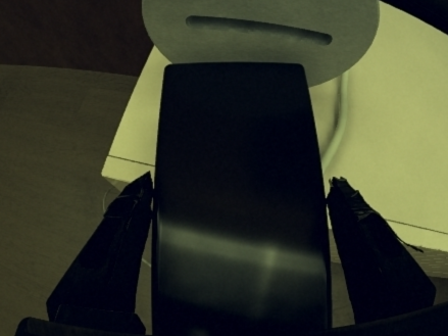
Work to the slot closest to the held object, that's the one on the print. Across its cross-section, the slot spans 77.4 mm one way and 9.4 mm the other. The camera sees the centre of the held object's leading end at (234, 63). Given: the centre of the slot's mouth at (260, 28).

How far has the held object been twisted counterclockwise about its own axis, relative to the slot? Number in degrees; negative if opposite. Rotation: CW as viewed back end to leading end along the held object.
3
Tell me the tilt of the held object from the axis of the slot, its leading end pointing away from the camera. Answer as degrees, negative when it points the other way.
1
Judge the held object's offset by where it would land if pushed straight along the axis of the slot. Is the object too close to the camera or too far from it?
Too far
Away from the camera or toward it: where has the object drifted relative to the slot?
Away from it
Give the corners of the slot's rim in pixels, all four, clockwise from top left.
(185, 15), (334, 35), (328, 46), (185, 28)
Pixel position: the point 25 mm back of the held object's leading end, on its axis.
(236, 101)
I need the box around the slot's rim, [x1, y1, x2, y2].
[185, 15, 334, 46]
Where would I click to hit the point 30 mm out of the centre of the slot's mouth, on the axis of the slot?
(260, 72)
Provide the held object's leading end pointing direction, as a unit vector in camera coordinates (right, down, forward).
[-0.02, -0.96, 0.29]
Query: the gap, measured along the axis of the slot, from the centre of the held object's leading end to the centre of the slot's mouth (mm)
11.6
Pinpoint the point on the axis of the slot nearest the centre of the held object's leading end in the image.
(260, 43)
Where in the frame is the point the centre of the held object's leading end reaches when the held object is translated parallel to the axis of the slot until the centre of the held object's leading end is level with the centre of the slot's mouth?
(236, 48)
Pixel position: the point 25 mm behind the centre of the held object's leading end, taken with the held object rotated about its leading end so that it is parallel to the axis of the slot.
(231, 101)
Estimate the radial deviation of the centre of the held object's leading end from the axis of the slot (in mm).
21.0
